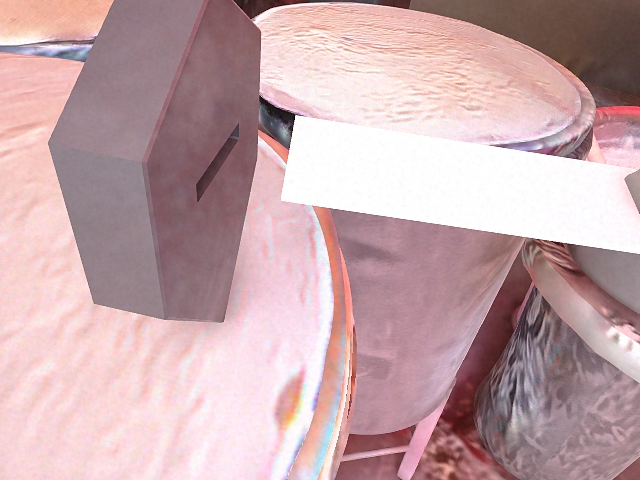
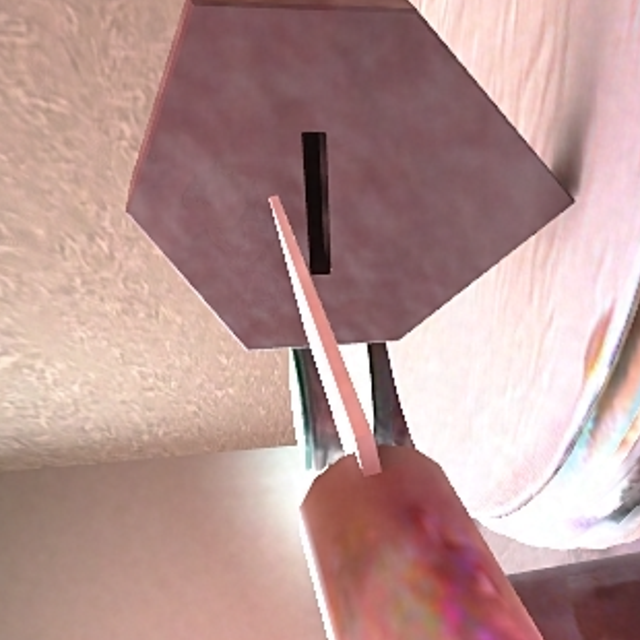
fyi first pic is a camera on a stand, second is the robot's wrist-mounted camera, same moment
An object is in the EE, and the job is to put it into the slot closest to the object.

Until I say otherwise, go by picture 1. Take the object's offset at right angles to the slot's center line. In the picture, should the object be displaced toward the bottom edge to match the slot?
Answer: Yes
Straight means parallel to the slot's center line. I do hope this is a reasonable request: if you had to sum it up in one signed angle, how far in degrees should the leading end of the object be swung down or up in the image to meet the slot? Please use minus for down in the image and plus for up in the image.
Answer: +2°
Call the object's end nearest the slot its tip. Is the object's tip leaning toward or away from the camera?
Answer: It's leaning toward the camera.
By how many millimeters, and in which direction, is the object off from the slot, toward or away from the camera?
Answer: 8.5 mm toward the camera
